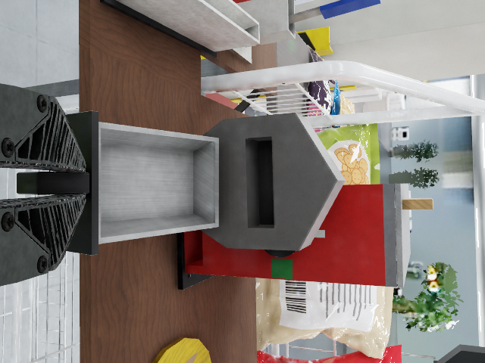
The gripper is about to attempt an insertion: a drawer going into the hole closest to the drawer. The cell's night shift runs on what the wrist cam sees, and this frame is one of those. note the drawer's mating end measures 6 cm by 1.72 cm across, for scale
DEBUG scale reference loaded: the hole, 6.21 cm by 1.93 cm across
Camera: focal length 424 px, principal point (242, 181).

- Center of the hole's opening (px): (259, 182)
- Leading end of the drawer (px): (209, 182)
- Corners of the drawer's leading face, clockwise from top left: (199, 139), (219, 137), (218, 227), (199, 225)
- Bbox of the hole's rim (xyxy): [245, 136, 274, 228]
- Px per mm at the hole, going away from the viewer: 1.4
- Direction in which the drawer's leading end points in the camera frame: [0.57, 0.00, 0.82]
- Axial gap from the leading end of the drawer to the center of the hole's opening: 13.6 mm
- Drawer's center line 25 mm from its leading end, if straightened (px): (190, 182)
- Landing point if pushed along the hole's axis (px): (218, 182)
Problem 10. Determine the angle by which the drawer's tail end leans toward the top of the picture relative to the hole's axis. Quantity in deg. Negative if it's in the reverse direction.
+0.2
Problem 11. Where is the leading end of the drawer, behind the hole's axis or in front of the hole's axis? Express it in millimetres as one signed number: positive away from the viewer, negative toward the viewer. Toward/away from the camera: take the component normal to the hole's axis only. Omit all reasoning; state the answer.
+31.7
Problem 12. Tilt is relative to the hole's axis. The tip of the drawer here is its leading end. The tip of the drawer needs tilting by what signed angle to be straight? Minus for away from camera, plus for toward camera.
-11.7°
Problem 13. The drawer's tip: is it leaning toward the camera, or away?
toward
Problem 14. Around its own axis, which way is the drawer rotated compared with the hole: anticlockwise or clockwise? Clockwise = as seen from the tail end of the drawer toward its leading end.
Clockwise
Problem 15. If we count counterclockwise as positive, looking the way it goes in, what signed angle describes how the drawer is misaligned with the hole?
-1.7°
